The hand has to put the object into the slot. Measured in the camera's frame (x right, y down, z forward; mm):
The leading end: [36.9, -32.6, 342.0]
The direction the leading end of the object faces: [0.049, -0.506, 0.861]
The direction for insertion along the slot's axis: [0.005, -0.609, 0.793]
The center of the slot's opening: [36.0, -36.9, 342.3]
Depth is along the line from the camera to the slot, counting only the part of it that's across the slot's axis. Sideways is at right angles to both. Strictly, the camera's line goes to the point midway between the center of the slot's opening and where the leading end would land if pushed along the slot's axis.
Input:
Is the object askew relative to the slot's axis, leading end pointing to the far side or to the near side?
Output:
far side

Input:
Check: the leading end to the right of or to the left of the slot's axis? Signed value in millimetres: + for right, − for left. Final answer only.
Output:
0.3

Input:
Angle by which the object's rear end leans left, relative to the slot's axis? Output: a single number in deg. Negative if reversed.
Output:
1.1

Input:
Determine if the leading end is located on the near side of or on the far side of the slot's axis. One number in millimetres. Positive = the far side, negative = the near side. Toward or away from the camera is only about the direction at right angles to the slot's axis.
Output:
3.4
